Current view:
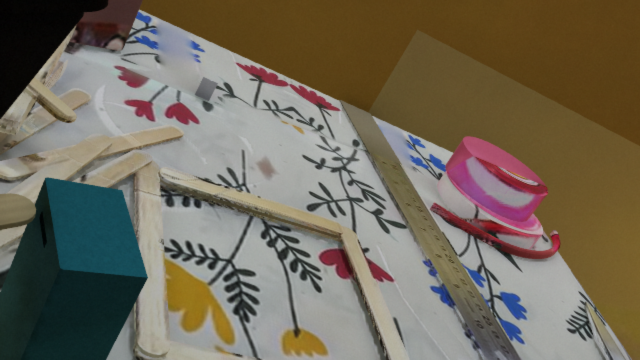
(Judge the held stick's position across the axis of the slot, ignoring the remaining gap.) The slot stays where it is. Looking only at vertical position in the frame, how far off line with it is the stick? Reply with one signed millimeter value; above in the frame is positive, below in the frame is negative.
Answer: +5.6 mm
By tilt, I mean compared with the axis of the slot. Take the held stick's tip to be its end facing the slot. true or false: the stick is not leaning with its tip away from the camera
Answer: false
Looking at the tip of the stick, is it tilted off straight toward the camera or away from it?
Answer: Away
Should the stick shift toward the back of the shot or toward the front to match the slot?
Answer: Toward the front
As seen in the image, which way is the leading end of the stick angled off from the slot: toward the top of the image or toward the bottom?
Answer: top
